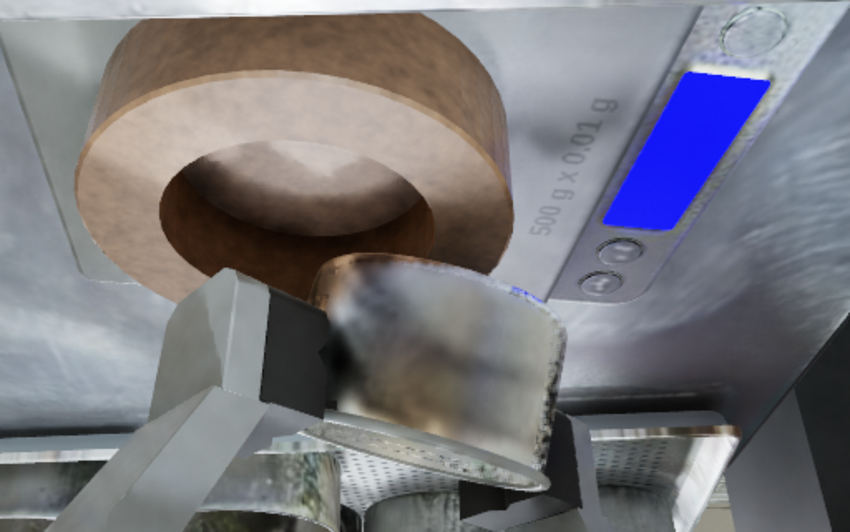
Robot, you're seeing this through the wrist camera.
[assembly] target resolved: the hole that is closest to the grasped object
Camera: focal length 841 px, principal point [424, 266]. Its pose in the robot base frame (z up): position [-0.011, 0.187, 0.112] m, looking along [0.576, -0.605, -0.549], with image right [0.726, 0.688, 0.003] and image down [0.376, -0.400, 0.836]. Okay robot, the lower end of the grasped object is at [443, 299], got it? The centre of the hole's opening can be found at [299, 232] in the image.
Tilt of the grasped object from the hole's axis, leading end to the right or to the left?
right

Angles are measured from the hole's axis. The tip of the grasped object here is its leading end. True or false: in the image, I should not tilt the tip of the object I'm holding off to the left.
False

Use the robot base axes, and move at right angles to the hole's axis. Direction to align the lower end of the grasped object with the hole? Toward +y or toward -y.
-y

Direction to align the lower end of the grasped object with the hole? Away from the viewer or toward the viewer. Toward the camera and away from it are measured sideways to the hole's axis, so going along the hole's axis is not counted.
toward

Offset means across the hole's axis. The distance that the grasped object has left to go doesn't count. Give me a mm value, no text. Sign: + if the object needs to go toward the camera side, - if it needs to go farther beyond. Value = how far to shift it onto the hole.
1

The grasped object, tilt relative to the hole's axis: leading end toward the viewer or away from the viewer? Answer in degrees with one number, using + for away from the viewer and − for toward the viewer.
-16.4

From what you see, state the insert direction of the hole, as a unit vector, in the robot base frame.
[0.00, 0.00, -1.00]

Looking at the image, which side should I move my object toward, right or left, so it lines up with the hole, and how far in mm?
Left, 23 mm

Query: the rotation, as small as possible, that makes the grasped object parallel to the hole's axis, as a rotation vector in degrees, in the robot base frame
[-21, 0, 0]

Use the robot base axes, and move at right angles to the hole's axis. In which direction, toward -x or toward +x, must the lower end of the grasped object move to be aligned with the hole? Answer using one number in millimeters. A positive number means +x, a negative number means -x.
-18

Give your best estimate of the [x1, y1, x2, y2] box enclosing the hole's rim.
[159, 140, 435, 302]

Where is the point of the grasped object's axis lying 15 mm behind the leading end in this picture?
[418, 394]

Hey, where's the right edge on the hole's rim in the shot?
[435, 237]

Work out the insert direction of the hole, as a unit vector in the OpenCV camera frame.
[0.00, -0.84, 0.55]

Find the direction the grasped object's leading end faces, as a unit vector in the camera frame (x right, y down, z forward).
[0.25, -0.92, 0.30]

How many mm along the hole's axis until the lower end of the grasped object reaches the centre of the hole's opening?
11 mm

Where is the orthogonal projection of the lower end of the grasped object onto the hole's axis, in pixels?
[294, 289]

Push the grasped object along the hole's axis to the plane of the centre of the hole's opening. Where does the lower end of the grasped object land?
[442, 242]
